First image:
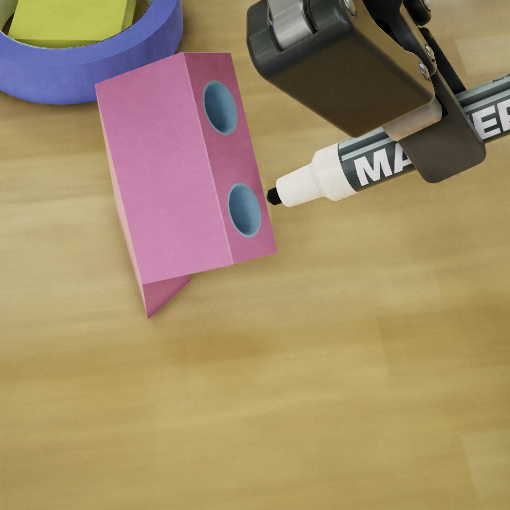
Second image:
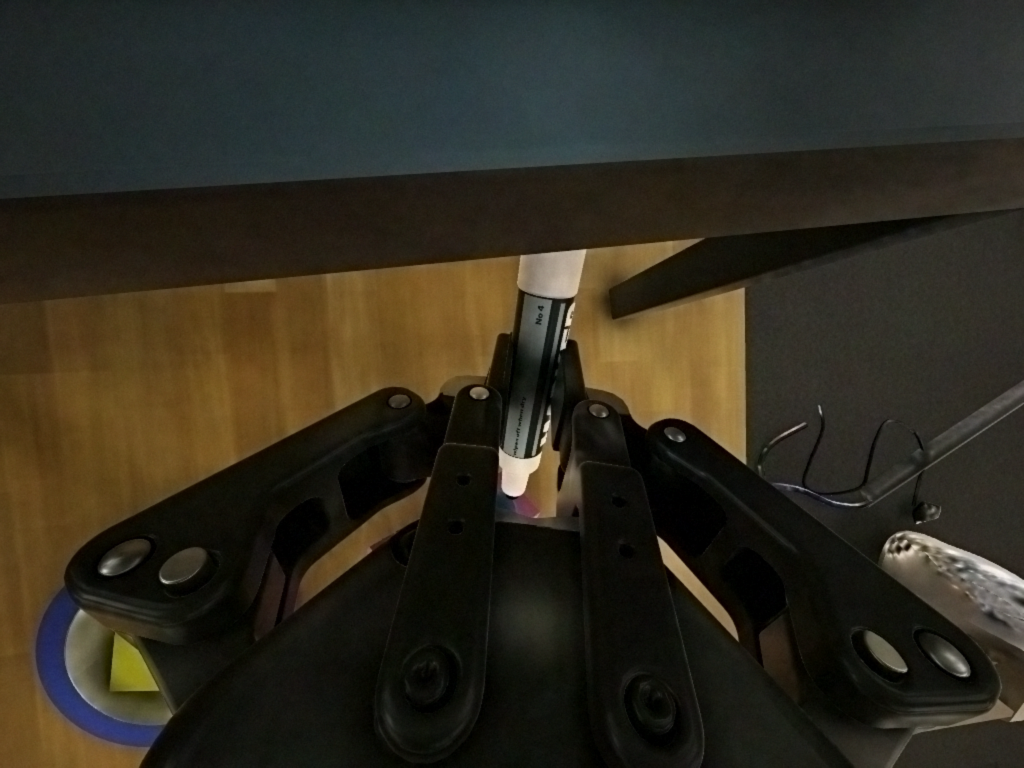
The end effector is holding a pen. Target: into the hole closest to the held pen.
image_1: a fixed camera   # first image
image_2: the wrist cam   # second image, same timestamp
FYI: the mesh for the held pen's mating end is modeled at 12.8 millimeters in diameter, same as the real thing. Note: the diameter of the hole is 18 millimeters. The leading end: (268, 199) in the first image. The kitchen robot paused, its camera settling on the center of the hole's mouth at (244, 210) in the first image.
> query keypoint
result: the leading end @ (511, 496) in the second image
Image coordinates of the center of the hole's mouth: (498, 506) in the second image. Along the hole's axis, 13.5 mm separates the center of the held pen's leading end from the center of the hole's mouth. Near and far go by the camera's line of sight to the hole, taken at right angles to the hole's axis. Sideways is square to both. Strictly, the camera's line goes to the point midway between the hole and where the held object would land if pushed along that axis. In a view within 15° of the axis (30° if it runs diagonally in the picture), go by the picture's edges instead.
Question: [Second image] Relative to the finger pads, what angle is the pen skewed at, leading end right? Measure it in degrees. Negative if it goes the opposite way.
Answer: 0
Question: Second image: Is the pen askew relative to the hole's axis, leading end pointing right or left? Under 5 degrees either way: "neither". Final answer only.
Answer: right
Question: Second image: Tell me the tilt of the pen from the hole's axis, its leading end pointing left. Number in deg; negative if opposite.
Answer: -14
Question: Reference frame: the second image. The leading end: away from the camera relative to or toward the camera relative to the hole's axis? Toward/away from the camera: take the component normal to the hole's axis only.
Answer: toward
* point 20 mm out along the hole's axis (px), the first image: (290, 198)
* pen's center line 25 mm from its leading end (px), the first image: (333, 173)
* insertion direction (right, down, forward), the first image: [-0.80, 0.18, 0.57]
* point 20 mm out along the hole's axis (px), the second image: (512, 479)
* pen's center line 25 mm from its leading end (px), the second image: (518, 454)
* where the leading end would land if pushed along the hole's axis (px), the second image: (501, 514)
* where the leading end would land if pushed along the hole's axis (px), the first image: (237, 207)
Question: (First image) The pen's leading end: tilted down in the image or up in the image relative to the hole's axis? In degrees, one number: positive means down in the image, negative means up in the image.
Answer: 7
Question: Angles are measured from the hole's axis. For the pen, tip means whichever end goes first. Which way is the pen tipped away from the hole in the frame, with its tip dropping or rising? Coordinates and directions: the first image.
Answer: dropping
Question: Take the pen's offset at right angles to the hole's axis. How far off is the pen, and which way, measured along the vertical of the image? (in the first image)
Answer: 2 mm toward the top
